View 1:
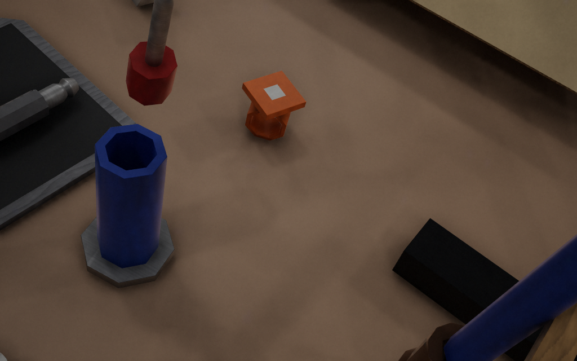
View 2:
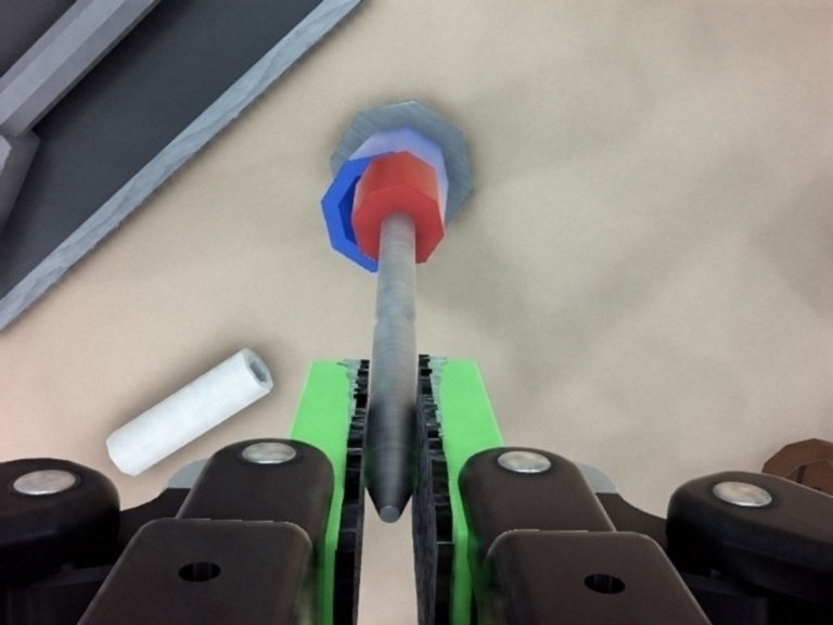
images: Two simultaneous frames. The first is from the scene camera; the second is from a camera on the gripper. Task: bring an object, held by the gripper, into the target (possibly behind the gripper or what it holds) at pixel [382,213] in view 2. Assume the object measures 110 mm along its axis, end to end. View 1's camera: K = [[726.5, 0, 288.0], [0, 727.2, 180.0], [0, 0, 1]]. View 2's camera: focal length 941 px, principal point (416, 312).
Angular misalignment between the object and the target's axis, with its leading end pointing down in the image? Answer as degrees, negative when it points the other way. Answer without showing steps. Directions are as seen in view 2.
-12

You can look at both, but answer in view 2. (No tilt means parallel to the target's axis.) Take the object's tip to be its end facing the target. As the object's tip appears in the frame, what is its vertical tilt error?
Tip tilted up

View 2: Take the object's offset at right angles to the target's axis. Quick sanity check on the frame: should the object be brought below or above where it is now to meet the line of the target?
Below

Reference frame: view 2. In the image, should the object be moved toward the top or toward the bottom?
Bottom

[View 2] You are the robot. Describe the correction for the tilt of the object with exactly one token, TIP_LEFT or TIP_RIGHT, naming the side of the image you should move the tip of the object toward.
TIP_RIGHT

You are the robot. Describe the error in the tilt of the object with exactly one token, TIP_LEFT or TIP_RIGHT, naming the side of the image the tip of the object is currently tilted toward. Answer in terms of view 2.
TIP_LEFT
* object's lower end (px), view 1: (148, 86)
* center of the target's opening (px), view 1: (131, 150)
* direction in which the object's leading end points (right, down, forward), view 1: [-0.26, 0.41, 0.87]
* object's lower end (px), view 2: (399, 191)
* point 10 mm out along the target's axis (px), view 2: (378, 220)
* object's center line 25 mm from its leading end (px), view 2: (397, 235)
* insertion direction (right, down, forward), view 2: [0.05, -0.27, 0.96]
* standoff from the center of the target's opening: 30 mm
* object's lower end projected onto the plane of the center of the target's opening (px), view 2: (407, 173)
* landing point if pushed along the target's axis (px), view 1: (145, 133)

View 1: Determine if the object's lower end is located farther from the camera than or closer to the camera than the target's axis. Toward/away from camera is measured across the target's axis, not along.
farther

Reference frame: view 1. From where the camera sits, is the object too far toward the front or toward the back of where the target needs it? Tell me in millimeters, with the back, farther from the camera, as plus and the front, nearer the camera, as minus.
+11 mm
